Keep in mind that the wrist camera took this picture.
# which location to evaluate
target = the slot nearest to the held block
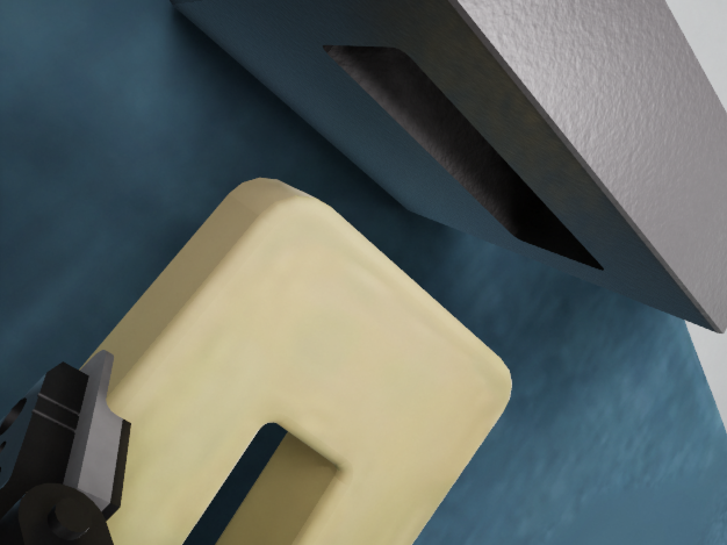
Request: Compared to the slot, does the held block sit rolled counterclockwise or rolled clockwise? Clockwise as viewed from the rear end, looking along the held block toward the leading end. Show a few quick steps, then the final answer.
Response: Across its leading end, its midline runs from [291, 181] to [482, 349]
Matched to the slot, that would run from [298, 184] to [474, 343]
So it's rolled about 7° counterclockwise
So: counterclockwise
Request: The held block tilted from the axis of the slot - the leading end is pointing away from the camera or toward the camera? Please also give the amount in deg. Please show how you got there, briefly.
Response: If it were straight, the held block would be seen about 86° from end-on
It's seen about 85° from end-on
Its rear end leans 86 - 85 = 1° toward the camera, so its leading end points away from the camera
So: away, 1°
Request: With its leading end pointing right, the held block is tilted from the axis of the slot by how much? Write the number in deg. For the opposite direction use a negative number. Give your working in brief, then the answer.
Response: Leading end at [397, 274]
50 mm back along its center line: [242, 467]
If it were straight, that would be at [257, 477]
The difference has a component of 18.0 px left
At about 4.92 px/mm, that's 18.0 / 4.92 = 3.7 mm
Its rear end leans asin(3.7 / 50) = 4° that way, so its leading end points right
So: 4
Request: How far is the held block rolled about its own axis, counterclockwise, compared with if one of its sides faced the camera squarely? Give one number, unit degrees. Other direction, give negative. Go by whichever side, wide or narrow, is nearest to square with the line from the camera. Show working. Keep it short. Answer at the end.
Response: Across its leading end, its midline runs from [291, 181] to [482, 349]
Square to the camera, that would run from [284, 183] to [510, 364]
So it's rolled about 30° clockwise
So: -30
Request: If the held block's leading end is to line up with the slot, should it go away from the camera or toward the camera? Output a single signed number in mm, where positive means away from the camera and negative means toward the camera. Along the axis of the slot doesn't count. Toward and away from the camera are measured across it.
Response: -10.4
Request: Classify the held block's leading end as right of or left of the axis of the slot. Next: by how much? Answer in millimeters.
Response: left, 0.2 mm
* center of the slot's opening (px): [472, 166]
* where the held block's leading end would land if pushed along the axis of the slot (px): [464, 175]
